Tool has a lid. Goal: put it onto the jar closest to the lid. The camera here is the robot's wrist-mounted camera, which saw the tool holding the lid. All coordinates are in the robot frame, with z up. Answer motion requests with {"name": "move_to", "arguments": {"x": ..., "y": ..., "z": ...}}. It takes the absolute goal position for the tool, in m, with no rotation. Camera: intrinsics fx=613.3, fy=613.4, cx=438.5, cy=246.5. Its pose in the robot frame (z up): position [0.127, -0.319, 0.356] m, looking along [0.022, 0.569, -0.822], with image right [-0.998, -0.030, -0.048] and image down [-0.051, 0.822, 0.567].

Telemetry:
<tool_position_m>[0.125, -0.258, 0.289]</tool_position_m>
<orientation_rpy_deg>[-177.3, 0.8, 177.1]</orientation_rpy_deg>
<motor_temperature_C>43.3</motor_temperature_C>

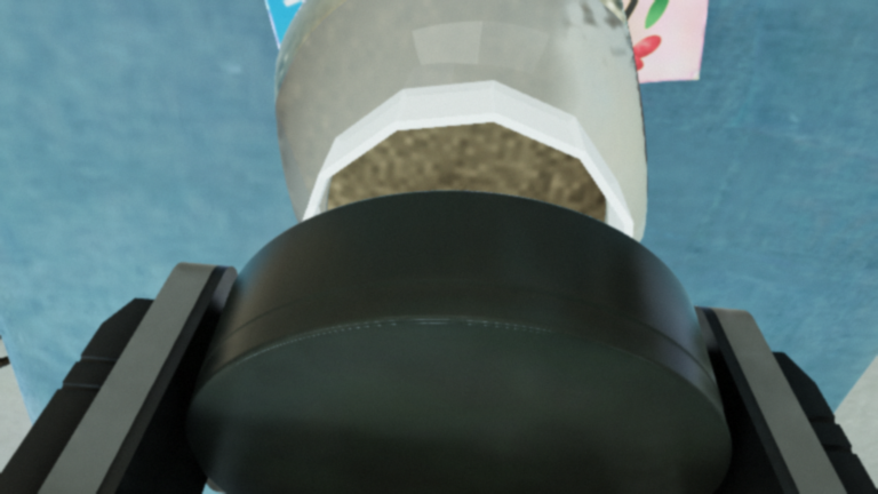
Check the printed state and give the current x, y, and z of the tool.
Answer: [0.125, -0.258, 0.289]
